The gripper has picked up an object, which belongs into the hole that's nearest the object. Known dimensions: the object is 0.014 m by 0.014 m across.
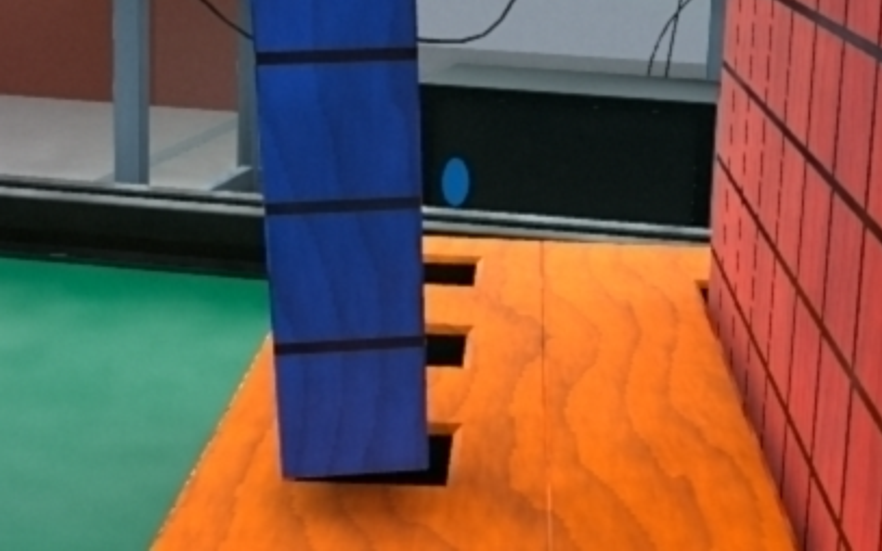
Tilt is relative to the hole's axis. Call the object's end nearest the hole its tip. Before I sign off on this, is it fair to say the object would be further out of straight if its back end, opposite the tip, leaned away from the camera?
No
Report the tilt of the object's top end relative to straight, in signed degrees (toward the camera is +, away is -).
+10°
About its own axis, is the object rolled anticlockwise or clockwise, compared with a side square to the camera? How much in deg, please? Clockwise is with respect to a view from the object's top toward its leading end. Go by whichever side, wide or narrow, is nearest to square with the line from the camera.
clockwise, 1°
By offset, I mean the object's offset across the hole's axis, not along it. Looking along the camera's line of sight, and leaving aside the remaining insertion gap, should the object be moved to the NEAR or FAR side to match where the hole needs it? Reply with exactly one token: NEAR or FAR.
FAR
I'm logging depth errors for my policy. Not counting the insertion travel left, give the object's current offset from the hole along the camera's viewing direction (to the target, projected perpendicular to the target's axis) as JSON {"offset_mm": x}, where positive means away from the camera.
{"offset_mm": -8.6}
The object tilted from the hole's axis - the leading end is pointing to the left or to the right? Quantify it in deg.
right, 3°
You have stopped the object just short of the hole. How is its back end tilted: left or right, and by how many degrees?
Left, 3°
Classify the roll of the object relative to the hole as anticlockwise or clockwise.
anticlockwise
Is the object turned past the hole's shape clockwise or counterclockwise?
counterclockwise
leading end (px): (355, 436)
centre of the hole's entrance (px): (377, 450)
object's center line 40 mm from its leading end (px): (337, 53)
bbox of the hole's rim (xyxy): [287, 419, 458, 484]
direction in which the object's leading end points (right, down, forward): [-0.01, 0.94, 0.34]
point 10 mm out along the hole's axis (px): (379, 360)
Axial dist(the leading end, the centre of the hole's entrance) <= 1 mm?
no
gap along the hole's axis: 5.0 mm
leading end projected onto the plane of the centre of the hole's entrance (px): (353, 483)
